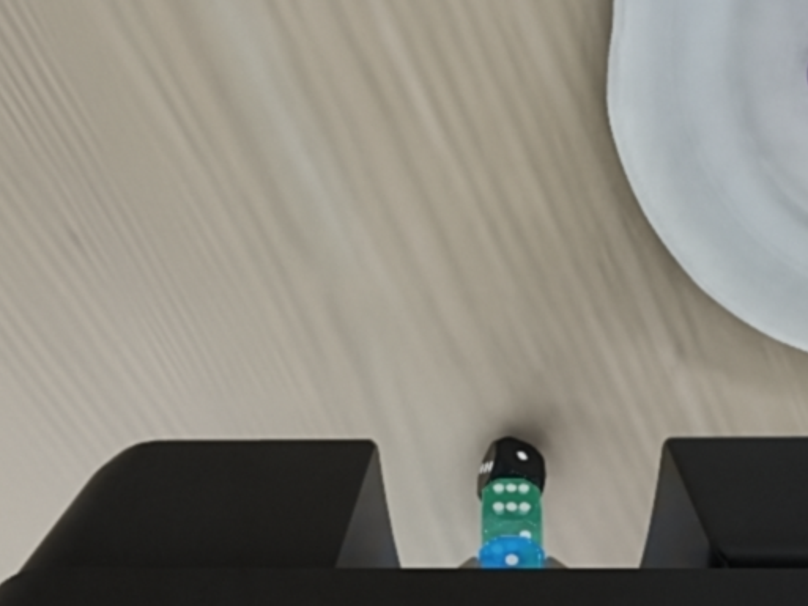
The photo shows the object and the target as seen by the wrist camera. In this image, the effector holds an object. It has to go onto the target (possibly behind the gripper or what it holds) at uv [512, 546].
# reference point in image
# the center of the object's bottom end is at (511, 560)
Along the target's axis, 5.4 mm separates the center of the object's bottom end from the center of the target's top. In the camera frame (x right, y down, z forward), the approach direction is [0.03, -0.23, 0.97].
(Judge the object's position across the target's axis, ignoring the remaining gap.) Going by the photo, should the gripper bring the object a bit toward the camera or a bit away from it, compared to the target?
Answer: A bit away from the camera, 1.8 mm.
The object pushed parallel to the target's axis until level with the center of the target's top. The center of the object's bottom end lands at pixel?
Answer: (510, 539)
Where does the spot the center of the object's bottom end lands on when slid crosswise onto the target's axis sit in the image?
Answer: (512, 566)
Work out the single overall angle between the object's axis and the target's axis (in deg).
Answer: 0°
